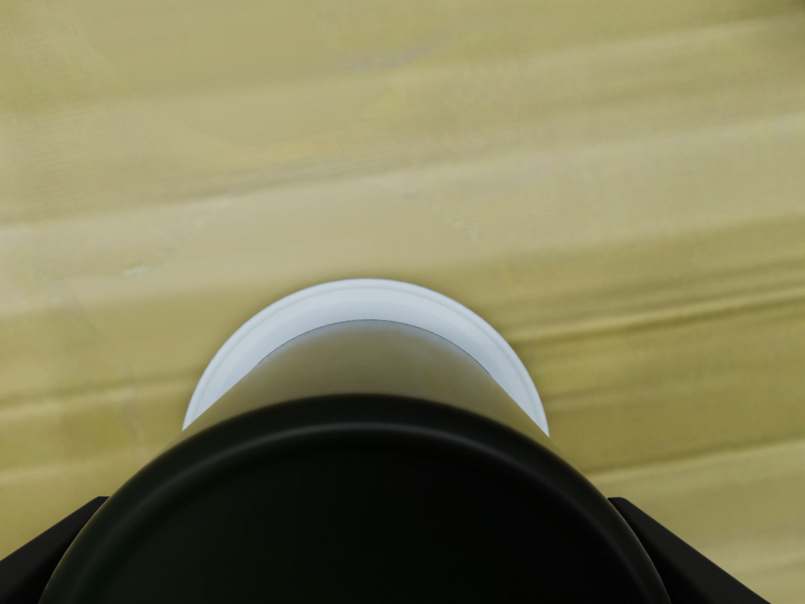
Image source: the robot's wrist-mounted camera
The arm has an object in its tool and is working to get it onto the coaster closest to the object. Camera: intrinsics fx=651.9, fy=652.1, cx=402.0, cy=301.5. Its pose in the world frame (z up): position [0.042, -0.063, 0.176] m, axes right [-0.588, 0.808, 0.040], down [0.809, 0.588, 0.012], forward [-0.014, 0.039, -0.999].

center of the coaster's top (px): (367, 465)
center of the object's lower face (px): (369, 476)
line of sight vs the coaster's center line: 15°
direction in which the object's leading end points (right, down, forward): [-0.04, -0.06, 1.00]

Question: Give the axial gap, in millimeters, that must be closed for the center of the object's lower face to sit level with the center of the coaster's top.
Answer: Unclear from nearly end-on: roughly 0 to 14 mm. A look from the side would settle it.
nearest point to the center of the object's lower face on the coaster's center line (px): (366, 469)
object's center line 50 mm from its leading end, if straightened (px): (366, 552)
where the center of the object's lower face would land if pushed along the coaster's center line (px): (369, 472)

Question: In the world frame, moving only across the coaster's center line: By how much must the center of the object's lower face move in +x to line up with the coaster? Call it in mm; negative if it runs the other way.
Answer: -1.2

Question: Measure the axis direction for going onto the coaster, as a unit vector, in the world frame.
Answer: [0.00, 0.00, -1.00]

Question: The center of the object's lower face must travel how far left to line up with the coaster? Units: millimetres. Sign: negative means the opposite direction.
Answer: 0.7

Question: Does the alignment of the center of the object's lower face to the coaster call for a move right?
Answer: no

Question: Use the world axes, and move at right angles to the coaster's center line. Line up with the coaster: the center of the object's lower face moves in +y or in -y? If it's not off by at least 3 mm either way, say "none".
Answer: none

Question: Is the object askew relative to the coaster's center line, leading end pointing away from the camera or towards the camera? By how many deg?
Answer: towards, 3°

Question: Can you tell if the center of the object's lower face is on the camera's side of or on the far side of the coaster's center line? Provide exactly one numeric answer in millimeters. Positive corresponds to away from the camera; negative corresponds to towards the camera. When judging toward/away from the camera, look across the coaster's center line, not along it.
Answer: 1.9

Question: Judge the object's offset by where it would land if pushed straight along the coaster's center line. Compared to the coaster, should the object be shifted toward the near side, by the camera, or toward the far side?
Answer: Toward the near side, 1.9 mm.

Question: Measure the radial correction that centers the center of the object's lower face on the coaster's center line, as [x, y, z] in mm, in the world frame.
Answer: [-1.2, -1.6, 0.0]

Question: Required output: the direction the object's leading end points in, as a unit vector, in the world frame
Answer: [-0.04, -0.03, -1.00]
